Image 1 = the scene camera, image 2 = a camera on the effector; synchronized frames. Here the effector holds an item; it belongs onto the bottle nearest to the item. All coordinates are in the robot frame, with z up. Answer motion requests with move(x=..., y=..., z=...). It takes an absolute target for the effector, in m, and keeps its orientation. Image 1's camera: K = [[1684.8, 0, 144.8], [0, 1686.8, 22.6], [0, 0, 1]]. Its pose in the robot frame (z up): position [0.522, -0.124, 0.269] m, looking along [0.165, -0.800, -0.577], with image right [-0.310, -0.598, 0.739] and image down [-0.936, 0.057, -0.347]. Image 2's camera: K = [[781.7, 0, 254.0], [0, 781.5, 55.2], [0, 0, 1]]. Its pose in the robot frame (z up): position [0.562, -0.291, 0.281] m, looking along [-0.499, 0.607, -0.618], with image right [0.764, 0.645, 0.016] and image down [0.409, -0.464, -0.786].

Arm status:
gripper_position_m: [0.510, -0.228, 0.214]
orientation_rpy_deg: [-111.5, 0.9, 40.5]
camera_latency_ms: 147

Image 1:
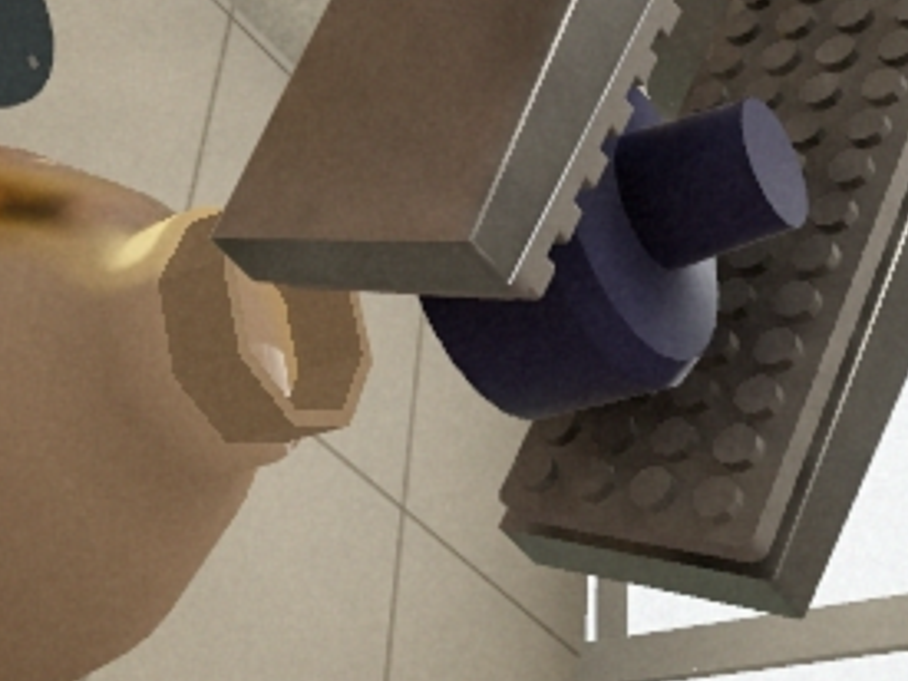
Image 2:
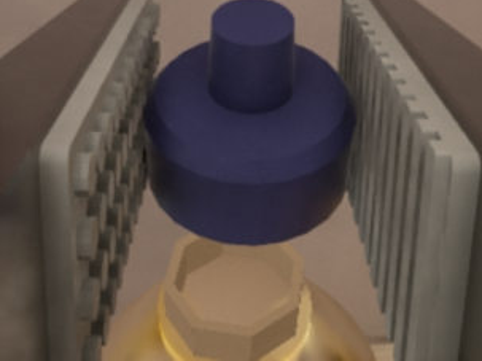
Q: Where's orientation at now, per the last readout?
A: [-111.5, 0.9, 40.5]

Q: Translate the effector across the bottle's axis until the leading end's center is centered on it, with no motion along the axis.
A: move(x=0.510, y=-0.230, z=0.214)

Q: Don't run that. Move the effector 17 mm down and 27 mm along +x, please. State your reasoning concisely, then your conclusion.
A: Now at [0.510, -0.228, 0.214]
Move by [0.027, 0.000, -0.017]
x: 0.510 + 0.027 = 0.537
y: -0.228 + 0.000 = -0.228
z: 0.214 - 0.017 = 0.197
Final answer: move(x=0.537, y=-0.228, z=0.197)
